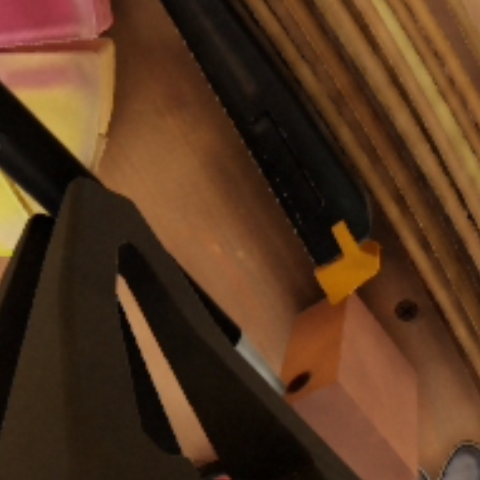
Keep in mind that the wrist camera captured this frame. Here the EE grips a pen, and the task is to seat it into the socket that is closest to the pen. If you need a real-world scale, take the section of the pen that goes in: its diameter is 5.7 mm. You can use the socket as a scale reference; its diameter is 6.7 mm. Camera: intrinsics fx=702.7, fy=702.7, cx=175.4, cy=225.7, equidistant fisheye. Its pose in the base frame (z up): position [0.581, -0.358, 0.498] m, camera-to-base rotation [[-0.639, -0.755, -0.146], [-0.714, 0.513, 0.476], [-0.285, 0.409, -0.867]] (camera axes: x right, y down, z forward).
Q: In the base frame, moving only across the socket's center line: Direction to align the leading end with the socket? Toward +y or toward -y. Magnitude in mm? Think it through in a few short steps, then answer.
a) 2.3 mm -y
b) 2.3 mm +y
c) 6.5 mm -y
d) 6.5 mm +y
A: Move to the right ≈ 4.2 mm, along [0.00, -0.86, -0.50]
Move away from the viewer ≈ 2.6 mm, along [0.00, 0.50, -0.86]
y: 4.2 × -0.86 + 2.6 × 0.5 = -2.3 mm
Answer: a
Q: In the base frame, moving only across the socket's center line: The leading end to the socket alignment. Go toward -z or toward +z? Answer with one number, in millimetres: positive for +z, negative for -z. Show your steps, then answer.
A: Move to the right ≈ 4.2 mm, along [0.00, -0.86, -0.50]
Move away from the viewer ≈ 2.6 mm, along [0.00, 0.50, -0.86]
z: 4.2 × -0.5 + 2.6 × -0.86 = -4.3 mm
Answer: -4.3
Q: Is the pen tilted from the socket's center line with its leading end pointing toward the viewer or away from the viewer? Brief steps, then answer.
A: If it were straight, the pen would be seen about 66° from end-on
It's seen about 55° from end-on
Its rear end leans 66 - 55 = 11° toward the viewer, so its leading end points away from the viewer
Answer: away
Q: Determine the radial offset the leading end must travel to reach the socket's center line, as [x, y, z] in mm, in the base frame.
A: [0.0, -2.3, -4.4]
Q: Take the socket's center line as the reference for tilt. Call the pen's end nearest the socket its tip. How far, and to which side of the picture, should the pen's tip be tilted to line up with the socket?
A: 5° to the left
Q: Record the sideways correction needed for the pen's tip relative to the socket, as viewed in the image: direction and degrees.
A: Left, 5°
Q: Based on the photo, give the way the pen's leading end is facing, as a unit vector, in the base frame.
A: [-0.98, 0.02, -0.21]
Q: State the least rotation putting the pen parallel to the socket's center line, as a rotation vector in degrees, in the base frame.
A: [0, 12, 1]
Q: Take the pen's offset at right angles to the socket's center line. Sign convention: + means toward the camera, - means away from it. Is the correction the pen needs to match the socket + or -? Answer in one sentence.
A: The correction is -.
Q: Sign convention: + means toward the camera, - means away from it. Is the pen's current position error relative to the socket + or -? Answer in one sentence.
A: The error is +.
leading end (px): (283, 393)
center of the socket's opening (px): (298, 382)
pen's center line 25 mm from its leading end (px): (213, 328)
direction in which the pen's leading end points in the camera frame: [0.67, 0.66, 0.33]
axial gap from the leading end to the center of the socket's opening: 1.6 mm
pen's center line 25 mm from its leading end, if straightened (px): (216, 315)
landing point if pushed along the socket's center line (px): (287, 397)
